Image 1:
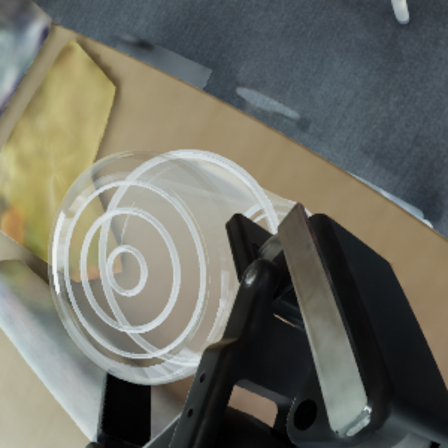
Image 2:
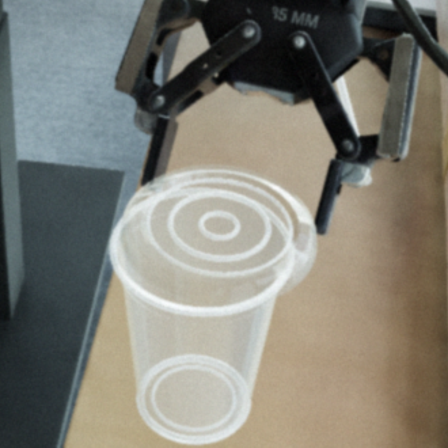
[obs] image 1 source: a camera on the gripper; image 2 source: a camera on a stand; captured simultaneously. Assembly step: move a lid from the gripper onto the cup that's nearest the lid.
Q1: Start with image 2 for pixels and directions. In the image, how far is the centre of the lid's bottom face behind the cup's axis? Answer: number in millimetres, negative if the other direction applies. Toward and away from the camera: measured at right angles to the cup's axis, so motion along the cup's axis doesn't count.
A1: -8.0

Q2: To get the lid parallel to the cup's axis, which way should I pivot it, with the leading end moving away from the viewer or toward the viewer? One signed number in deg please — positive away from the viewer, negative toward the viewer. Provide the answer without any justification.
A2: +1

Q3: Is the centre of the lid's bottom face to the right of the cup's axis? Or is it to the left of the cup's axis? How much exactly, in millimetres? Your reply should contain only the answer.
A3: 7.7 mm right

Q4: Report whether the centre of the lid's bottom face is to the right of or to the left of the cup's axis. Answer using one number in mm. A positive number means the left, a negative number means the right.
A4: -7.7
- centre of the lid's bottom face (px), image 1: (138, 268)
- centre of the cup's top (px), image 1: (178, 259)
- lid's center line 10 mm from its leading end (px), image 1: (123, 271)
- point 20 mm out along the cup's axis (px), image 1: (150, 262)
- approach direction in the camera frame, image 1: [0.53, -0.08, 0.84]
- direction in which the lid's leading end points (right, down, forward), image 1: [0.53, -0.11, 0.84]
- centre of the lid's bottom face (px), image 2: (218, 237)
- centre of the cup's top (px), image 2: (202, 246)
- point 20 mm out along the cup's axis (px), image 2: (203, 216)
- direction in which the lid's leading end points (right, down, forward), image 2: [-0.03, 0.76, 0.64]
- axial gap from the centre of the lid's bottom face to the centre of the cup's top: 13.6 mm
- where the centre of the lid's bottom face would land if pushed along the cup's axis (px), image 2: (216, 257)
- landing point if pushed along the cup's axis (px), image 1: (157, 266)

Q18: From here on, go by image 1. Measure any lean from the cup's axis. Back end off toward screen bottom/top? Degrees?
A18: Toward screen bottom, 2°

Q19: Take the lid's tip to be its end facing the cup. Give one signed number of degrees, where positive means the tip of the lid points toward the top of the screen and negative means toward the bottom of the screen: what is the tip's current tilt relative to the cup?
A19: 2
